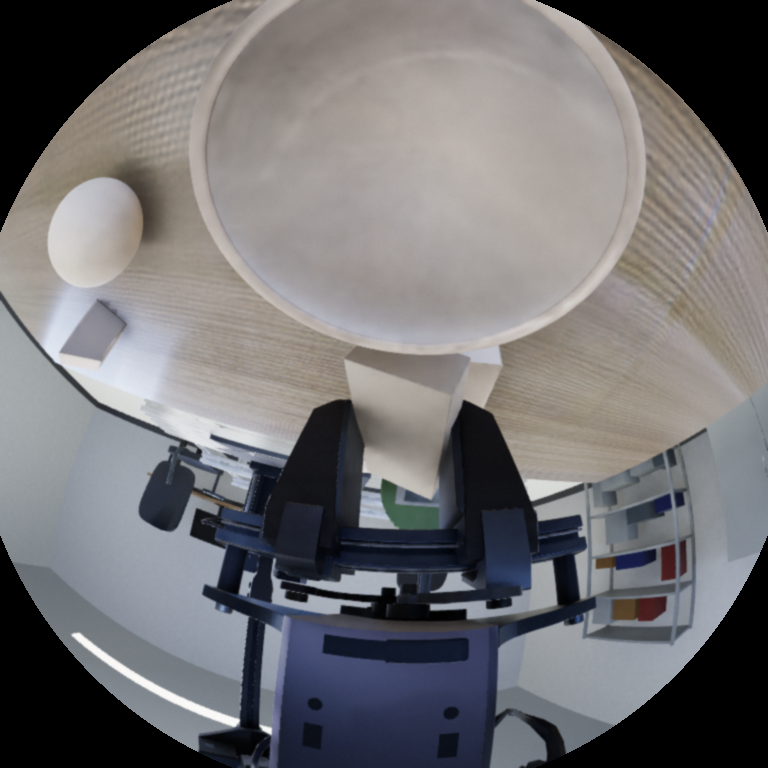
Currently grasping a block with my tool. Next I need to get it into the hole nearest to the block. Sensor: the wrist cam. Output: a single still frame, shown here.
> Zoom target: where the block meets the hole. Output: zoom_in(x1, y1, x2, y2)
zoom_in(260, 340, 480, 560)
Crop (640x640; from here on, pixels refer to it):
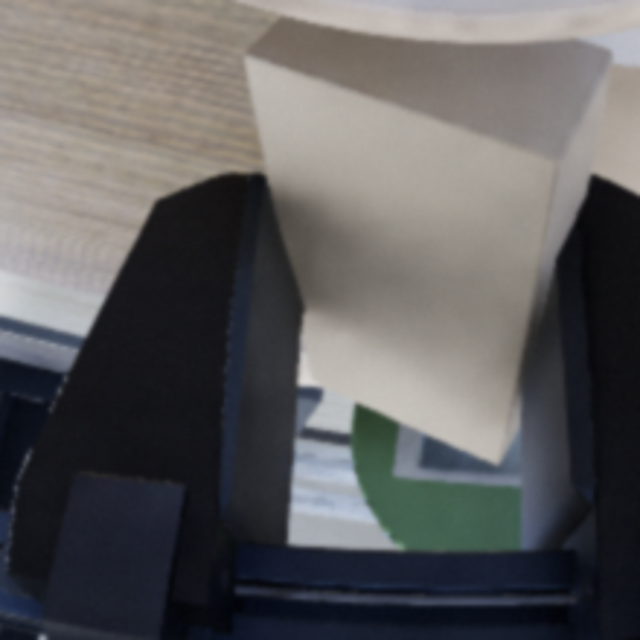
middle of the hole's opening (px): [504, 431]

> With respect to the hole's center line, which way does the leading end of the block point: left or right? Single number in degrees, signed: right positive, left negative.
-1.3
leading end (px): [427, 382]

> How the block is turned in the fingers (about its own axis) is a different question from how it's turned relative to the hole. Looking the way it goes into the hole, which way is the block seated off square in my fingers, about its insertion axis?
Clockwise

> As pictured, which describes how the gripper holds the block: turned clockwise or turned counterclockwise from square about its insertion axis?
It's held turned clockwise from square.

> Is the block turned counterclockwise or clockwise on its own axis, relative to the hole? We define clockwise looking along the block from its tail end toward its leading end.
clockwise

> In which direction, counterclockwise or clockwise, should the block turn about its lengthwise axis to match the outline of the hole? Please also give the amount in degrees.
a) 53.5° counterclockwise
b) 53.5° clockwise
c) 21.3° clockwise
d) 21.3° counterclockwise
d
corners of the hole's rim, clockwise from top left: [424, 382], [590, 392], [587, 478], [415, 468]

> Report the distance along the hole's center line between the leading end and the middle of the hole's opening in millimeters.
Unclear from nearly end-on: probably 22 to 39 mm. A look from the side would help.

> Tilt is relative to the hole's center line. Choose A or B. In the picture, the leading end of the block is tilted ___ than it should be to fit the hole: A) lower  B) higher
A

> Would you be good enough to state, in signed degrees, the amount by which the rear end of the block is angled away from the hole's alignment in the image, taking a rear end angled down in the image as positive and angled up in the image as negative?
-11.6°

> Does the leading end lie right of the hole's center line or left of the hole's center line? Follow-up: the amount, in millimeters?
14 mm left

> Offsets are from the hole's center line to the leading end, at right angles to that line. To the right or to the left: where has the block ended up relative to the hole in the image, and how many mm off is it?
To the left, 14 mm
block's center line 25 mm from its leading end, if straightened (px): [423, 321]
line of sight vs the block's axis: 27.8°
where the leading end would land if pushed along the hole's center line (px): [429, 436]

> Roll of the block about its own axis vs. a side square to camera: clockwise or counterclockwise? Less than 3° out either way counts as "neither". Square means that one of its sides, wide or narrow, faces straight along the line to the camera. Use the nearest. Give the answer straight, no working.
clockwise

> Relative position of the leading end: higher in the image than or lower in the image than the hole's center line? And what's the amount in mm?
0 mm
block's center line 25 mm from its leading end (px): [427, 283]
